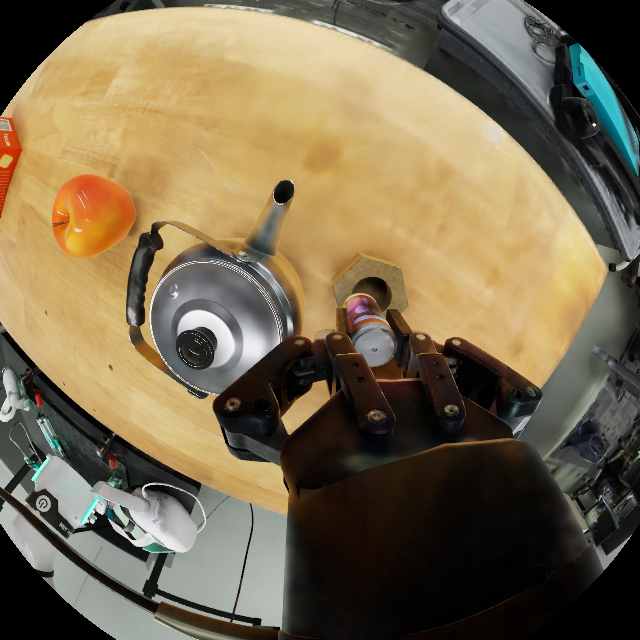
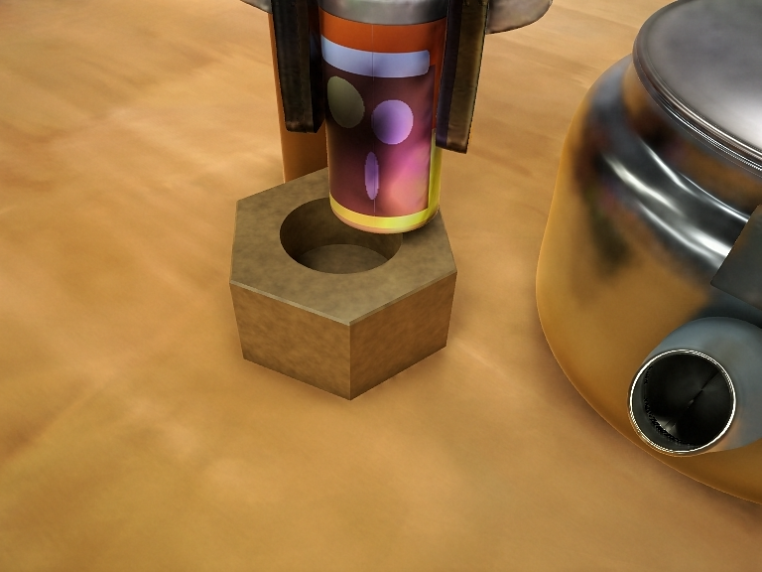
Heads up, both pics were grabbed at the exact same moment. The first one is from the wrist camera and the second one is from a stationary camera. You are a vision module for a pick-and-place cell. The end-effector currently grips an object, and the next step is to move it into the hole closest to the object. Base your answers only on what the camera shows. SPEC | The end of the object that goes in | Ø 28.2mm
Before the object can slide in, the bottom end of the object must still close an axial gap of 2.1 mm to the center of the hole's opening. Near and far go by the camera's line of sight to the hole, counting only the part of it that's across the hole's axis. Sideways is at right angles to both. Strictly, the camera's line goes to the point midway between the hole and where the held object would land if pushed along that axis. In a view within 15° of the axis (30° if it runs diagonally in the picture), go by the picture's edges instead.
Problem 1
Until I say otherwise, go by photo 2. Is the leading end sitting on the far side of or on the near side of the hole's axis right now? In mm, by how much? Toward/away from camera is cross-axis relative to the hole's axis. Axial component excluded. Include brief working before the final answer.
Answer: Photo 2: leading end at [383, 207], hole at [341, 232]
Photo 1: leading end at [359, 309], hole at [371, 296]
Let g be the gap along the axis, d the offset away from photo 2's camera, and s the offset to the right in photo 2
s ≈ 10.7 mm
In photo 2 it looks 6.4 mm out along the axis: 0.77 g + 0.64 d - 0.03 s = 6.4
In photo 1 it looks 3.7 mm out along the axis: 0.31 g + 0.88 d - 0.36 s = 3.7
Solving: g = 2.3 mm, d = 7.8 mm
=> far side, 7.8 mm
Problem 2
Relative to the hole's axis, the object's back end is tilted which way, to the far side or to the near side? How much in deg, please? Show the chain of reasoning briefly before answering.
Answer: Leading end at [383, 207]
30 mm back along its center line: [389, 94]
If it were straight, that would be at [388, 100]
The difference has a component of 6.2 px to the far side
At about 2.19 px/mm, that's 6.2 / 2.19 = 2.8 mm
Its back end leans asin(2.8 / 30) = 5° that way, so its leading end points to the near side
=> far side, 5 deg
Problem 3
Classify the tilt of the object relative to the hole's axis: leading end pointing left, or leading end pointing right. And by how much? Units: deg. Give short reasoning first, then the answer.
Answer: Leading end at [383, 207]
30 mm back along its center line: [389, 94]
If it were straight, that would be at [388, 100]
The difference has a component of 1.2 px right
At about 4.43 px/mm, that's 1.2 / 4.43 = 0.3 mm
Its back end leans asin(0.3 / 30) = 1° that way, so its leading end points left
=> left, 1 deg
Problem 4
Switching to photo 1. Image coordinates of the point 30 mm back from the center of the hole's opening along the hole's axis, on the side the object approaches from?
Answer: [379, 309]
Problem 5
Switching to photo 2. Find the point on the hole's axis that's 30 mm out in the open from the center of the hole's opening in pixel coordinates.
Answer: [339, 126]
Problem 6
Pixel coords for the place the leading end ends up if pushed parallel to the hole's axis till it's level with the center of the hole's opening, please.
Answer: [383, 213]
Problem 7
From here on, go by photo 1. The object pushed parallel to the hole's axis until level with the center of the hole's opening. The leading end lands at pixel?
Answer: [359, 308]
